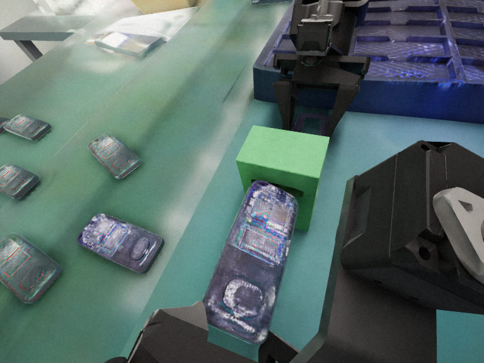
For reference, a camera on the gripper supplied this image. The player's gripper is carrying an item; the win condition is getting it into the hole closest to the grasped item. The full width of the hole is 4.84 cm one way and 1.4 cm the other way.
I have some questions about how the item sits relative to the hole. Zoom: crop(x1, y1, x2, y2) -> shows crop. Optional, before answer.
crop(120, 123, 360, 363)
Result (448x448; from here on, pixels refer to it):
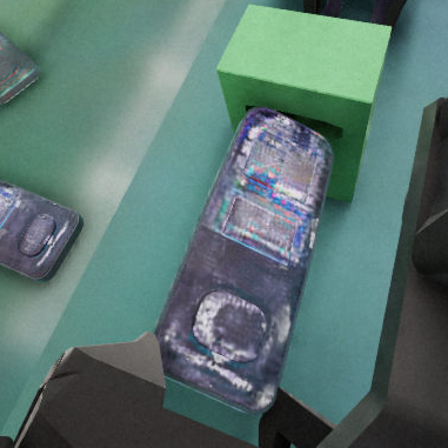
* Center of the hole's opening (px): (292, 121)
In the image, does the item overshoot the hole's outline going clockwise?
Yes.
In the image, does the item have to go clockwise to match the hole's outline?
No.
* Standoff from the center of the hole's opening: 1.6 mm
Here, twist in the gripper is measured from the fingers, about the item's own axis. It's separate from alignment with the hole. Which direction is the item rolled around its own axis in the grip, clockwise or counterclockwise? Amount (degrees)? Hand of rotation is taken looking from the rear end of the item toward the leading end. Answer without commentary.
Clockwise, 0.3°
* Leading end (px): (291, 124)
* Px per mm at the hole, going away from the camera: 1.1
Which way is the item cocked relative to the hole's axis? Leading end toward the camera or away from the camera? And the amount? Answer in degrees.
Away, 6.0°
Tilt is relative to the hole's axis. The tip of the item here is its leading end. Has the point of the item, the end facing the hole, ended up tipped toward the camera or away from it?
Away from it
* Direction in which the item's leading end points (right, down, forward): [0.33, -0.75, 0.57]
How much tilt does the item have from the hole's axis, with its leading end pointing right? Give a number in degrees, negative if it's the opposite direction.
-1.6
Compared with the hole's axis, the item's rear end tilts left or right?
Right
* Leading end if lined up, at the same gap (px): (291, 124)
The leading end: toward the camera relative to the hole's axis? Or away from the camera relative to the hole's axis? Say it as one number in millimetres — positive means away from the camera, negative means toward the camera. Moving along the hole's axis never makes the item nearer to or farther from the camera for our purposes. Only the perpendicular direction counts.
-0.5
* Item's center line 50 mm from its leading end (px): (261, 216)
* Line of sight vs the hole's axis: 59.4°
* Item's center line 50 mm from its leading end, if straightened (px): (256, 219)
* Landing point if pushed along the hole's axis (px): (292, 121)
